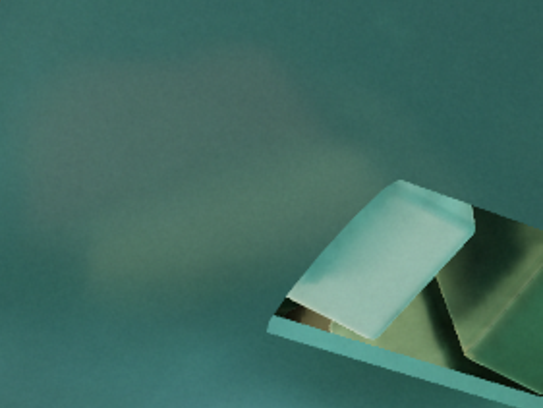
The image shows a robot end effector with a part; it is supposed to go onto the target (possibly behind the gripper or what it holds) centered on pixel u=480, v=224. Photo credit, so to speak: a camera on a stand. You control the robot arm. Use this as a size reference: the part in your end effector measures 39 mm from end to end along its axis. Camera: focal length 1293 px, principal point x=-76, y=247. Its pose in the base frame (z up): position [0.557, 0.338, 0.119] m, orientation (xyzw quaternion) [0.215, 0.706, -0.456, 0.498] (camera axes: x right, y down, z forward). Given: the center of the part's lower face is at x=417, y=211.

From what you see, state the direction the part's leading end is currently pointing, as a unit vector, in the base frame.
[0.00, 0.05, -1.00]

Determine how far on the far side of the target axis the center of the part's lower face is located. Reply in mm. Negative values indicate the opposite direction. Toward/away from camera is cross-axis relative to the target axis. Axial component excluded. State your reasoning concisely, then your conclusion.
Leading end at x=417, y=211, target at x=480, y=224
Gap along the axis ≈ 6.7 mm
Pushed straight on, it lands at x=462, y=233
Its miss has a component of 10.5 px farther from the camera
Scale that way ≈ 3.53 px/mm
Offset = 10.5 / 3.53 = 3.0 mm
Answer: +3.0

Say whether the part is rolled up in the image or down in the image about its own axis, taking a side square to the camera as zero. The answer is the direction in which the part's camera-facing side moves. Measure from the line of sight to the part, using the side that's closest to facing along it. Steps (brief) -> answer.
Across its leading end, its midline runs from x=371, y=264 to x=467, y=153
Square to the camera, that would run from x=376, y=278 to x=459, y=141
So it's rolled about 27° down in the image
Answer: Down

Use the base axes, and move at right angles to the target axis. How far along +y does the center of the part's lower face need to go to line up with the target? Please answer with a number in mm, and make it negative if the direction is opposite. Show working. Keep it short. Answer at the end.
Move down in the image ≈ -2.0 mm, along [0.94, 0.33, 0.00]
Move farther from the camera ≈ -3.0 mm, along [0.33, -0.94, 0.00]
y: -2.0 × 0.33 + -3.0 × -0.94 = 2.2 mm
Answer: +2.2

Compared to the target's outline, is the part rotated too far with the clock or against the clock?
with

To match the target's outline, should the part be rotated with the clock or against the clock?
against

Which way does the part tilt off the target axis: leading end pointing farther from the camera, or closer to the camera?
Closer

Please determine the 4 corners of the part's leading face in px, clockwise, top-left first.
x=457, y=87, x=480, y=231, x=374, y=346, x=368, y=194

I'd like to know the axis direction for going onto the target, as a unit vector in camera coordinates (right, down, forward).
[0.90, 0.43, 0.09]

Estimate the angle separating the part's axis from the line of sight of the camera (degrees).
70

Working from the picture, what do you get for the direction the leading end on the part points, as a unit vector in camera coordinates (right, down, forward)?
[0.89, 0.45, 0.04]
